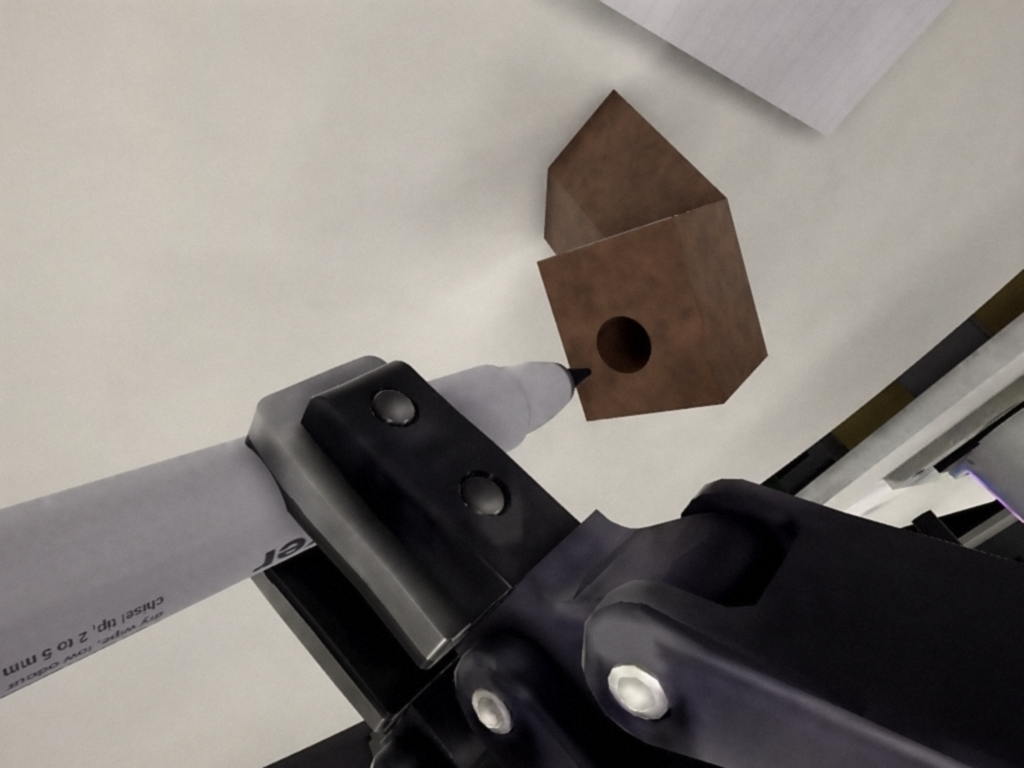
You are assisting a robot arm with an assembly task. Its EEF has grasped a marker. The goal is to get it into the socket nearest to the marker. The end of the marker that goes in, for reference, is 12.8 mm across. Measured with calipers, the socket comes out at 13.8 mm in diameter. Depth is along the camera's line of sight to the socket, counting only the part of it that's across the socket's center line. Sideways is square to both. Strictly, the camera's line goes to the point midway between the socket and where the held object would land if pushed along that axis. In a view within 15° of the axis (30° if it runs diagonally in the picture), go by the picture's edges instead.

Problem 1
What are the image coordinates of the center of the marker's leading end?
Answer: (583, 373)
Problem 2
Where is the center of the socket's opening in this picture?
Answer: (623, 345)
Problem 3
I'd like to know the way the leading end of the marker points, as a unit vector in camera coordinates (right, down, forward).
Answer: [0.66, -0.24, 0.72]
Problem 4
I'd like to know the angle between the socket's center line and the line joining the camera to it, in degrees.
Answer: 30
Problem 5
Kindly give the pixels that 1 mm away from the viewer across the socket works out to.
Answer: 3.8
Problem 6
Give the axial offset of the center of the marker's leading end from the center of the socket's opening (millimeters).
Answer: 20
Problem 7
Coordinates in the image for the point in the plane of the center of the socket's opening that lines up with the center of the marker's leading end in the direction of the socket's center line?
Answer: (624, 346)
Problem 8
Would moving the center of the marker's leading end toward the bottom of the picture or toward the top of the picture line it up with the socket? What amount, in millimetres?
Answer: 0 mm
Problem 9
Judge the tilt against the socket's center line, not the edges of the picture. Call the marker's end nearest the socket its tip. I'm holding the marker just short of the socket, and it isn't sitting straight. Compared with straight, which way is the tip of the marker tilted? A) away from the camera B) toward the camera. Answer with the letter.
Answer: B
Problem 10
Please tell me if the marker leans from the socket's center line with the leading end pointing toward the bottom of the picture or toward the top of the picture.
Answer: down
